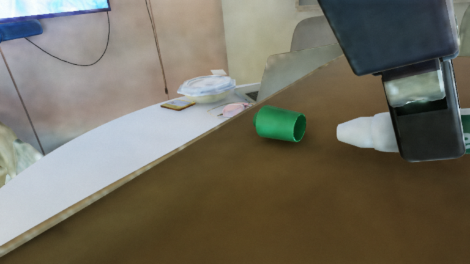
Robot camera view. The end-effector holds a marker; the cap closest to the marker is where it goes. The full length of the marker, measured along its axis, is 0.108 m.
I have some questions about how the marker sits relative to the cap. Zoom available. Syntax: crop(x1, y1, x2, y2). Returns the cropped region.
crop(240, 60, 400, 220)
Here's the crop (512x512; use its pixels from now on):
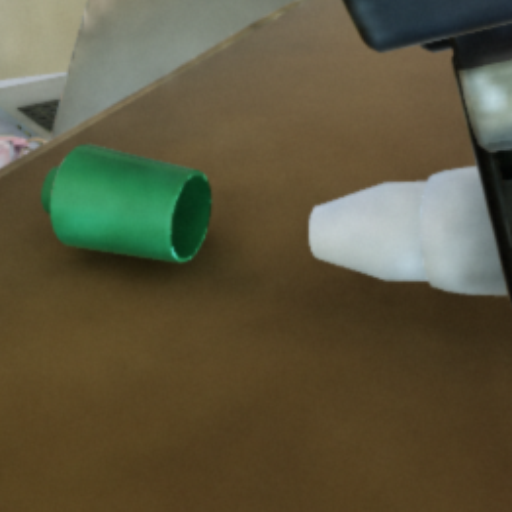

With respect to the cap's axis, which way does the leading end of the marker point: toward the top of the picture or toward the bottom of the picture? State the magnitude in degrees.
12° down

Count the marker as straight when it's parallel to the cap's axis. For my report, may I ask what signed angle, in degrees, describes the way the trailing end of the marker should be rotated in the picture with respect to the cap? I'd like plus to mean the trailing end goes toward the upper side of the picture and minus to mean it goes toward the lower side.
-12°

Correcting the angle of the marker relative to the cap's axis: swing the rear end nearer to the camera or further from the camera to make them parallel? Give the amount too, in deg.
1° further

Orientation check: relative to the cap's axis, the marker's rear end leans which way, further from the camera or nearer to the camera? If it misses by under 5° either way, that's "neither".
neither

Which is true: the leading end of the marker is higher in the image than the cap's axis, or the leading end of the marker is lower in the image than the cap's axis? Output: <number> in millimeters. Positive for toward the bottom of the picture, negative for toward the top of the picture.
-1

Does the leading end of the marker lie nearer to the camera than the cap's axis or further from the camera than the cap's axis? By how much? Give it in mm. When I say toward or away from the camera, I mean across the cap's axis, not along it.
4 mm nearer

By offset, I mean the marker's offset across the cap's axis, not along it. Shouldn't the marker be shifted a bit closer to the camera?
No
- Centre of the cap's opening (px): [191, 217]
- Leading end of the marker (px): [317, 232]
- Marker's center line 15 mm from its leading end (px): [422, 231]
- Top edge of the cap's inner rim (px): [199, 174]
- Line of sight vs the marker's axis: 72°
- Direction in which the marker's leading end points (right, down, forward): [-0.79, 0.01, 0.61]
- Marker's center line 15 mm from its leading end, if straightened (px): [420, 252]
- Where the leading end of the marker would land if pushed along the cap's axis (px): [184, 206]
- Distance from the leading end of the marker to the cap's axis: 4 mm
